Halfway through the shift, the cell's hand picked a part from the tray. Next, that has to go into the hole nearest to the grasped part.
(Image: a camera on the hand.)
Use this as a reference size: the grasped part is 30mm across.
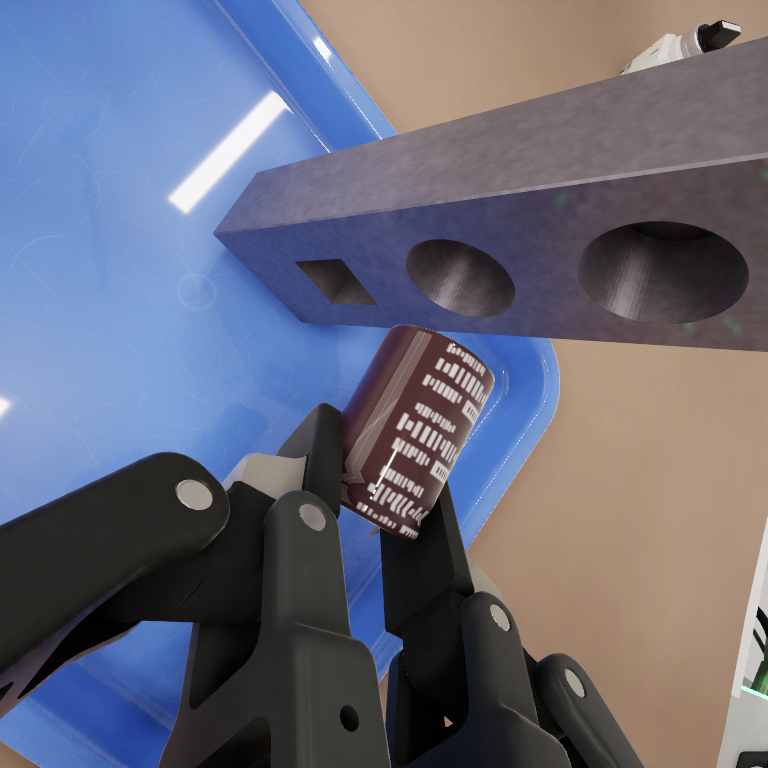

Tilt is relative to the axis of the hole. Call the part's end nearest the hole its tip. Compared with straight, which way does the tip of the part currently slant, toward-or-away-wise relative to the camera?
Toward the camera
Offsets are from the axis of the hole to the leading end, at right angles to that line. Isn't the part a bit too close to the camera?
Yes
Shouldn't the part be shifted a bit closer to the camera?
No
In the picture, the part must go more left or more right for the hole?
More left
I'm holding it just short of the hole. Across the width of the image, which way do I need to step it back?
To the left.
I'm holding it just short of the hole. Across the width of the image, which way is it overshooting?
To the right.
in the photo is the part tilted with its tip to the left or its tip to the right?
right
